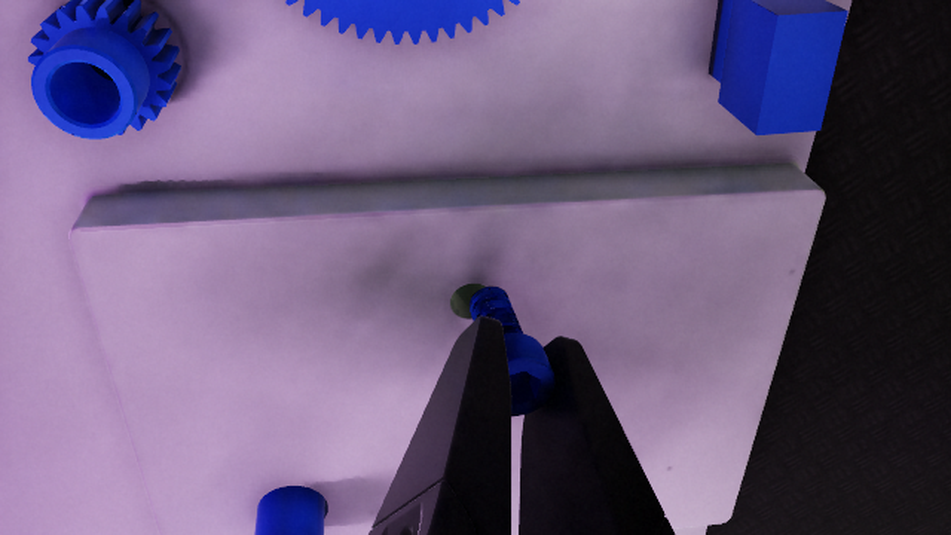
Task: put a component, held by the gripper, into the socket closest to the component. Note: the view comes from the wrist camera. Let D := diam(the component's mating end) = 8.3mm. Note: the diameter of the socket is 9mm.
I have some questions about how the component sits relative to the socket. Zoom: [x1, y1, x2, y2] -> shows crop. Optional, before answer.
[340, 220, 570, 450]
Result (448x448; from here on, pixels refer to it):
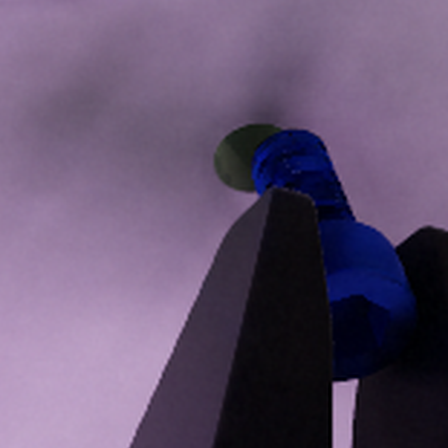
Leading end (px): [288, 159]
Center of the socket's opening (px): [256, 159]
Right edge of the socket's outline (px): [296, 148]
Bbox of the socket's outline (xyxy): [215, 124, 296, 192]
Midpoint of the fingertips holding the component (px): [327, 228]
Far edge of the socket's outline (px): [264, 191]
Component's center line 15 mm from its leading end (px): [315, 243]
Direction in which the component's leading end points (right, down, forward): [-0.16, -0.50, 0.85]
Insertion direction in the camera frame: [-0.14, -0.54, 0.83]
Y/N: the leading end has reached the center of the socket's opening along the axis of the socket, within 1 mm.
No
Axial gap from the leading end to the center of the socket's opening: 5.1 mm
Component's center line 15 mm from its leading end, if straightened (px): [312, 248]
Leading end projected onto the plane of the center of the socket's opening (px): [281, 132]
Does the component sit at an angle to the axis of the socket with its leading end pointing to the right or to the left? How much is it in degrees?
2° left
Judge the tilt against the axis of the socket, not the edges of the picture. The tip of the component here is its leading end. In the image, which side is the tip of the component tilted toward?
Left
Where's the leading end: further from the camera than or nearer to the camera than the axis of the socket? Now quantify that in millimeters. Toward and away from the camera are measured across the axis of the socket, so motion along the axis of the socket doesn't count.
2.7 mm nearer
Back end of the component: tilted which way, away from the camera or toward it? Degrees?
Toward the camera, 2°
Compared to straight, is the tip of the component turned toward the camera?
No
